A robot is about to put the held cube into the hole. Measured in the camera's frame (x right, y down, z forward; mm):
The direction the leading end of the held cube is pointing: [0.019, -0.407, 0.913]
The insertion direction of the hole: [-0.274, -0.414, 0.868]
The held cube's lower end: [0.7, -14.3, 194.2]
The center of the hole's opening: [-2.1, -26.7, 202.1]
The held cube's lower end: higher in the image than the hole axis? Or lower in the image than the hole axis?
lower

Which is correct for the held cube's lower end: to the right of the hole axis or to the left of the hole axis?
left

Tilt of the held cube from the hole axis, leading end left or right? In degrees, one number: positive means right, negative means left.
+17
